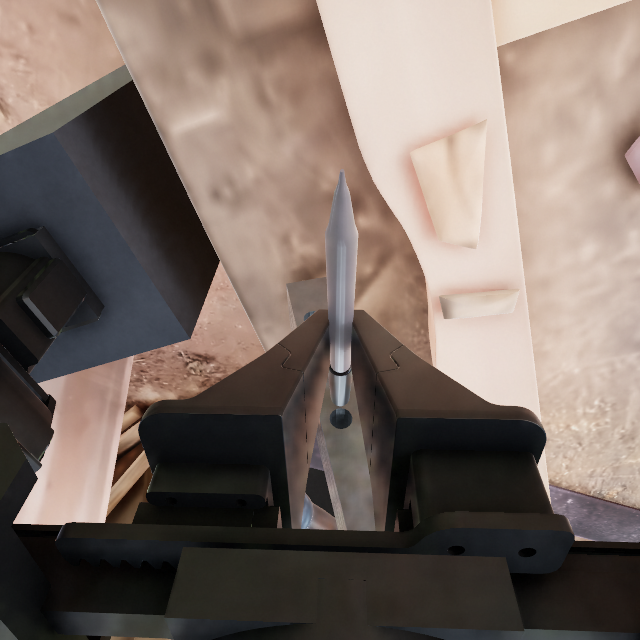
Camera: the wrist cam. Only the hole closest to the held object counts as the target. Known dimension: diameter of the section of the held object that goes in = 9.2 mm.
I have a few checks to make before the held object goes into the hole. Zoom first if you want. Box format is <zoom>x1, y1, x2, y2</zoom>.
<zoom>280, 330, 390, 440</zoom>
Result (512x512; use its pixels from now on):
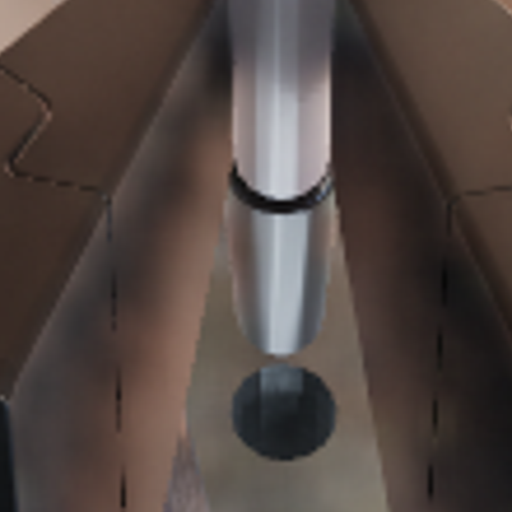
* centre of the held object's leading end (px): [280, 317]
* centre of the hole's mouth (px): [283, 411]
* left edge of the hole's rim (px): [230, 409]
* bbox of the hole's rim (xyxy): [230, 364, 337, 461]
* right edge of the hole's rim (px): [337, 414]
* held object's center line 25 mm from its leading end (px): [281, 231]
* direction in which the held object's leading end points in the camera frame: [0.03, 0.44, 0.90]
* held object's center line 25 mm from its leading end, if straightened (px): [285, 174]
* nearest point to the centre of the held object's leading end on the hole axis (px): [285, 370]
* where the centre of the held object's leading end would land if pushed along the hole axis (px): [278, 359]
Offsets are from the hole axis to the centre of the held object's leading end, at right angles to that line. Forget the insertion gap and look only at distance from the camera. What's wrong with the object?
Too far from the camera.
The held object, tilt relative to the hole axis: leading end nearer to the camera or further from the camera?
further
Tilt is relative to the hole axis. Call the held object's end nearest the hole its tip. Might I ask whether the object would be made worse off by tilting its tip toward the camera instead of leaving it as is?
No
